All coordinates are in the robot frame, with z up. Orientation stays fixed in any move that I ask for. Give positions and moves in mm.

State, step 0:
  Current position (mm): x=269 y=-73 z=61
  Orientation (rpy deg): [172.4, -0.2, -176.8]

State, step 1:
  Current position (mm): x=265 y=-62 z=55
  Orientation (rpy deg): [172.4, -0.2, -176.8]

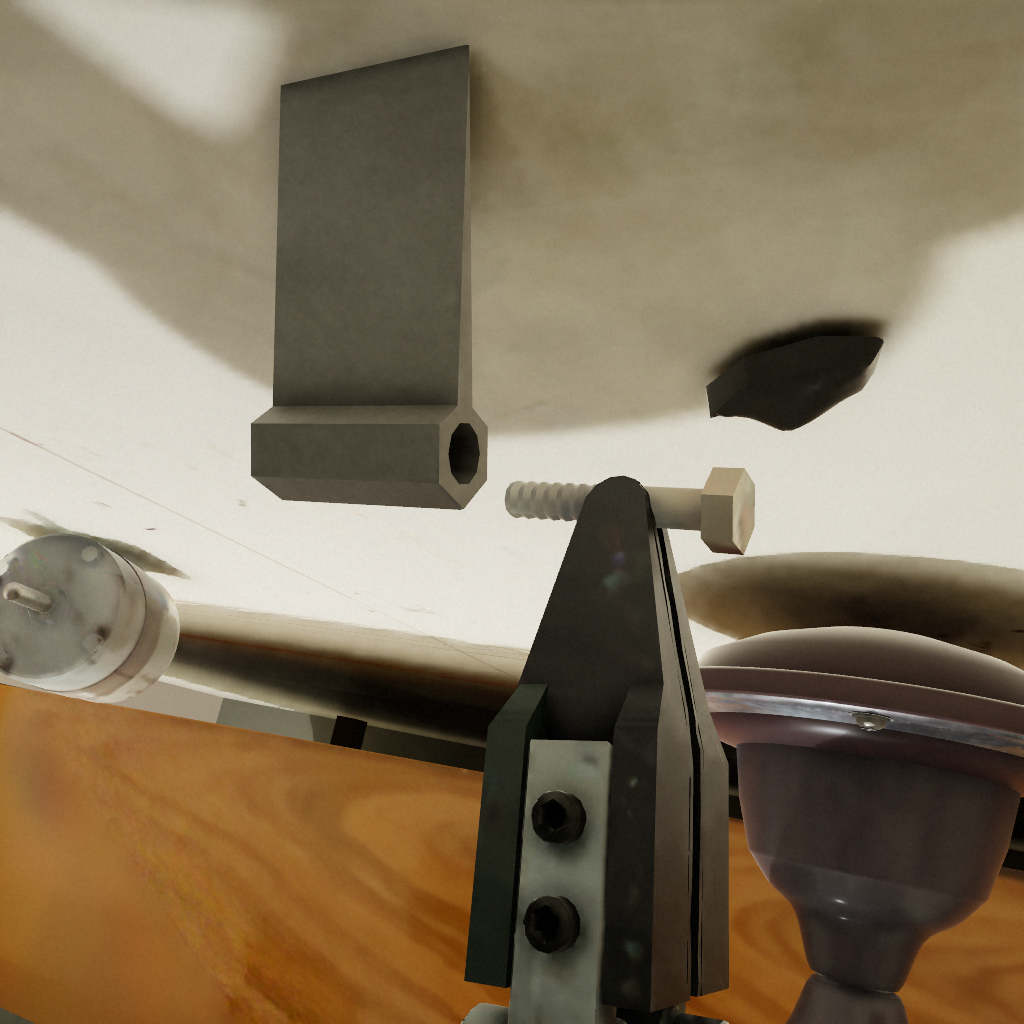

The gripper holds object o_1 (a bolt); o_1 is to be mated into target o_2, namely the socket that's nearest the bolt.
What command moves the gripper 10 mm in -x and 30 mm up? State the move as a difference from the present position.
x=-10 y=0 z=30
